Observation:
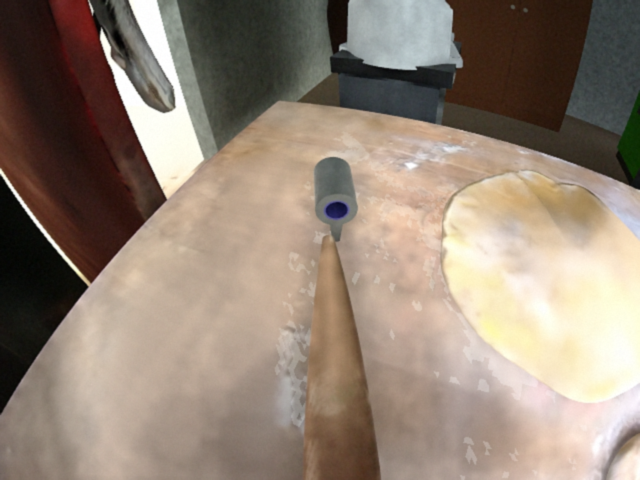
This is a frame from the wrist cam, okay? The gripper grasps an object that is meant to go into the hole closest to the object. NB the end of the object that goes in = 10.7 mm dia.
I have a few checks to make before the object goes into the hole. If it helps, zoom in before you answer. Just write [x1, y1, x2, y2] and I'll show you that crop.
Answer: [300, 170, 430, 300]
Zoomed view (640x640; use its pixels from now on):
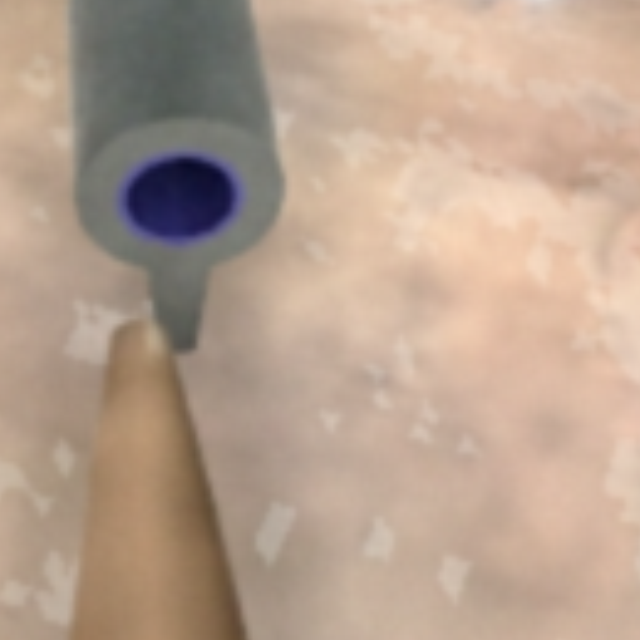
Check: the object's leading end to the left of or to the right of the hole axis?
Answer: Left
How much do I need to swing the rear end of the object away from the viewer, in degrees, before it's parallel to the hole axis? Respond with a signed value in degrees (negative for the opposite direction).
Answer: 2
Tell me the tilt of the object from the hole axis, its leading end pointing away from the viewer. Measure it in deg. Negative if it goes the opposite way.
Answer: 2
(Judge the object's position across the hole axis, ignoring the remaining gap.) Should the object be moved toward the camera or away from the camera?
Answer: toward the camera
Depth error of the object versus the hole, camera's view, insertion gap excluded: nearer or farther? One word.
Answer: farther
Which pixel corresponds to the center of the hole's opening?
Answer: (180, 199)
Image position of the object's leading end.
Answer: (139, 332)
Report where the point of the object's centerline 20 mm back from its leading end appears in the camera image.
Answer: (148, 477)
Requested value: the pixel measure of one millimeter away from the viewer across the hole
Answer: 6.4
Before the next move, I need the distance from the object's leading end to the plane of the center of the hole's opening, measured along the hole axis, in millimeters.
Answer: 17.2
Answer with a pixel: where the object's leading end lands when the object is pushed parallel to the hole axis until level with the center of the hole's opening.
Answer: (130, 221)
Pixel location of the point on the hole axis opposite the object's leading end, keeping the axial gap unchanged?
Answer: (193, 309)
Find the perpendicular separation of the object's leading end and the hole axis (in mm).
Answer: 6.6
